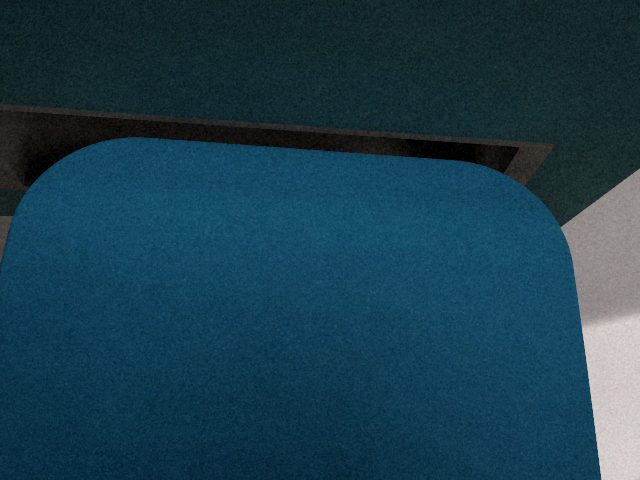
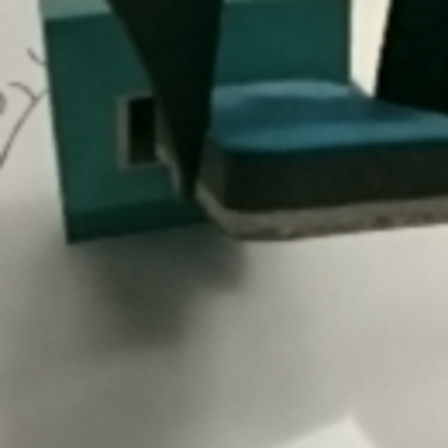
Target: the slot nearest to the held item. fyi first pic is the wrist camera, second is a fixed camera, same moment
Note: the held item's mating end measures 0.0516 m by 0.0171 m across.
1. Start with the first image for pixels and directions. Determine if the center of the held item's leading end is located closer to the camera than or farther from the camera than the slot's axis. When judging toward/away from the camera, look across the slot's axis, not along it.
Closer
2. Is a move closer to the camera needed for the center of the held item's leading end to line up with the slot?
No
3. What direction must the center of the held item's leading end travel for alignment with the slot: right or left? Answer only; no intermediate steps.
Left
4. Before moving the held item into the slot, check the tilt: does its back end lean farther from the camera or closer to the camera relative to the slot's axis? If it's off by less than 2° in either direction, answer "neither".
Closer
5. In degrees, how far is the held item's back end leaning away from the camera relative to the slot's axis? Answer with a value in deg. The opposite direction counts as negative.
-9
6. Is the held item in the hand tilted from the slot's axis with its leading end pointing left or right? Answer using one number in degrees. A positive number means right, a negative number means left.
0
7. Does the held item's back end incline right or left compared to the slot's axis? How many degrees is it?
0°
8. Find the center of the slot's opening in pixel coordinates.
[253, 169]
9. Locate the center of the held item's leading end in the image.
[298, 188]
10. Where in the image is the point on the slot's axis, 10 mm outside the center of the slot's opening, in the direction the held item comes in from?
[247, 259]
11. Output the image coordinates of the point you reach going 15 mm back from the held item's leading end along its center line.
[290, 325]
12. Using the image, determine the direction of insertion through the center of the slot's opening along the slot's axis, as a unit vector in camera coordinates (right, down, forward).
[0.04, -0.95, 0.29]
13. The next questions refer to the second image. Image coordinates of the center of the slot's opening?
[219, 121]
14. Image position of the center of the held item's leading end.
[237, 114]
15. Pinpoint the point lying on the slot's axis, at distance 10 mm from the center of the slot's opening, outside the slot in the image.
[227, 131]
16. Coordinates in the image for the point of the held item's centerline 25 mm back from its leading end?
[258, 125]
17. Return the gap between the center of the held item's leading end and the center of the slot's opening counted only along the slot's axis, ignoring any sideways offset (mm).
2.7
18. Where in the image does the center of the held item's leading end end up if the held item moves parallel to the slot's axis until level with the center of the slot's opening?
[235, 112]
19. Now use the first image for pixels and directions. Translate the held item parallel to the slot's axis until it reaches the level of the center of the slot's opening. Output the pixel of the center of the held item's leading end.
[299, 164]
